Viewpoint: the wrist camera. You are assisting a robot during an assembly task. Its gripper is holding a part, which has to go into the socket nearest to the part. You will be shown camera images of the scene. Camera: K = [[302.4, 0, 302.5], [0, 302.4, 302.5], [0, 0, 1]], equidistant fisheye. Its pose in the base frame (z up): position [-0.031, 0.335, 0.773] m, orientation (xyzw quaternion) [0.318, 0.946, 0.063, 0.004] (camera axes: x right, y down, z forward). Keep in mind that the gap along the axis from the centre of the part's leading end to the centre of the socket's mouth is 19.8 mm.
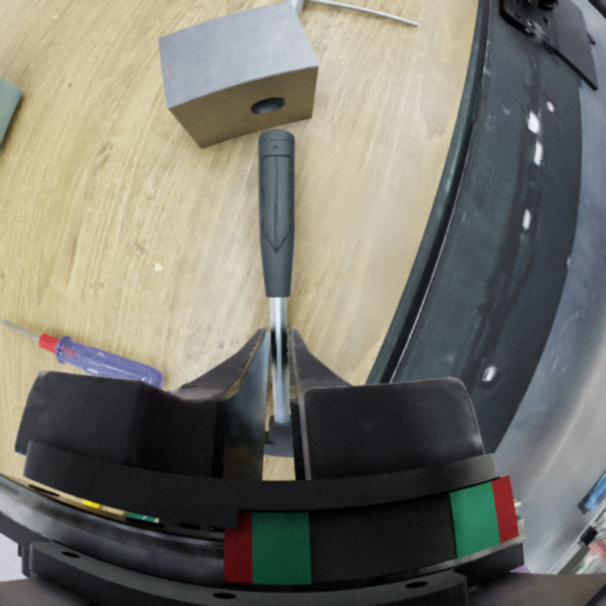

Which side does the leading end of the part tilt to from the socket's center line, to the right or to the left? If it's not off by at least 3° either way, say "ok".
right

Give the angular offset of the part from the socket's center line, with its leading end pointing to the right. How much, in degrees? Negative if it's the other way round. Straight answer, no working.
14.6

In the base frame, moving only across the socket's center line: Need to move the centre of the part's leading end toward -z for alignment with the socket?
yes

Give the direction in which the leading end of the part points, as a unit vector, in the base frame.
[-0.59, -0.80, -0.02]

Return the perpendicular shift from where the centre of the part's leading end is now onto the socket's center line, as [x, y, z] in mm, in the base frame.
[-0.1, 0.0, -1.8]

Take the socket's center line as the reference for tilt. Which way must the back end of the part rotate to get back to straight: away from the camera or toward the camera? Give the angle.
Away from the camera, 2.4°

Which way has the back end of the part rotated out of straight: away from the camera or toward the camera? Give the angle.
Toward the camera, 2.4°

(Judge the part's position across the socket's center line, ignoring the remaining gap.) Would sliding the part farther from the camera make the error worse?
No

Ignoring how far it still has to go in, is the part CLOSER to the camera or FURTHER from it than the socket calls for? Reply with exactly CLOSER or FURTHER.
CLOSER
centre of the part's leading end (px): (276, 134)
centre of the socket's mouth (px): (268, 105)
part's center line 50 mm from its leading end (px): (276, 228)
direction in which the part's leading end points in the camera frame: [-0.01, -1.00, -0.10]
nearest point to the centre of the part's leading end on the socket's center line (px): (277, 135)
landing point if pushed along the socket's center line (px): (267, 104)
